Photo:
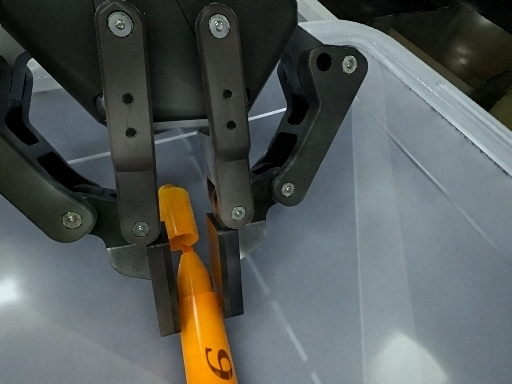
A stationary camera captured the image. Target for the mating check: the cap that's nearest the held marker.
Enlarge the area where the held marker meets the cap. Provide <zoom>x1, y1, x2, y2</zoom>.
<zoom>140, 210, 240, 310</zoom>
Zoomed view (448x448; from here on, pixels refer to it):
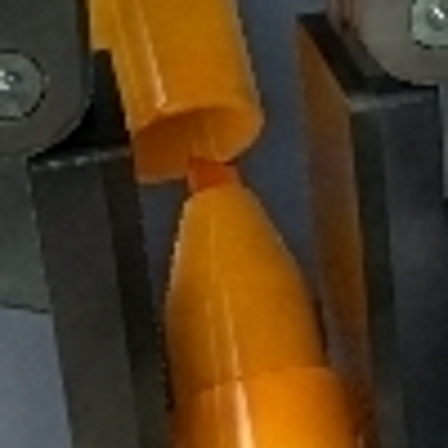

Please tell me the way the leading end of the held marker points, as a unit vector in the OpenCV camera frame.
[-0.29, -0.78, 0.55]

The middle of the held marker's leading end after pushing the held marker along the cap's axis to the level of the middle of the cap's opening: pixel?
(202, 151)

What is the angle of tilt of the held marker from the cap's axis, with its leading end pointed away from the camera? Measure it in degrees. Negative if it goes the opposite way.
2

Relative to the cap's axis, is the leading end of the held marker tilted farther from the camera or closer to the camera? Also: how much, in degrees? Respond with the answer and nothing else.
Farther, 2 degrees

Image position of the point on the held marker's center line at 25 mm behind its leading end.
(247, 393)

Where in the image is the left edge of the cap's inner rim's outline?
(118, 163)

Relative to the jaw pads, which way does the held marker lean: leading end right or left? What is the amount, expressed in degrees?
0 degrees

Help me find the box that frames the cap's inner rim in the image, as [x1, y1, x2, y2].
[117, 106, 252, 177]

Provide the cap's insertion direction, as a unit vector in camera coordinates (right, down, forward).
[-0.36, -0.79, 0.50]

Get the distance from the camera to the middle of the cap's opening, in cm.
14.6 cm

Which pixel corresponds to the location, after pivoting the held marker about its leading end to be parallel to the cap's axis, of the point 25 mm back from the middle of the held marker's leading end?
(270, 389)

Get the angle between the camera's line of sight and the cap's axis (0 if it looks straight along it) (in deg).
64 degrees

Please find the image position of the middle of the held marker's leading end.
(204, 157)

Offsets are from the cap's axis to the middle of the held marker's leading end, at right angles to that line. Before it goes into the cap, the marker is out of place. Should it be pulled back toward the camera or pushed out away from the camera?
Pulled back

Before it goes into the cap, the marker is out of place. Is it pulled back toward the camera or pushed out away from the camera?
Pushed out

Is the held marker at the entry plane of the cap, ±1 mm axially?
Yes

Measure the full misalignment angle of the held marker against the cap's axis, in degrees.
5 degrees
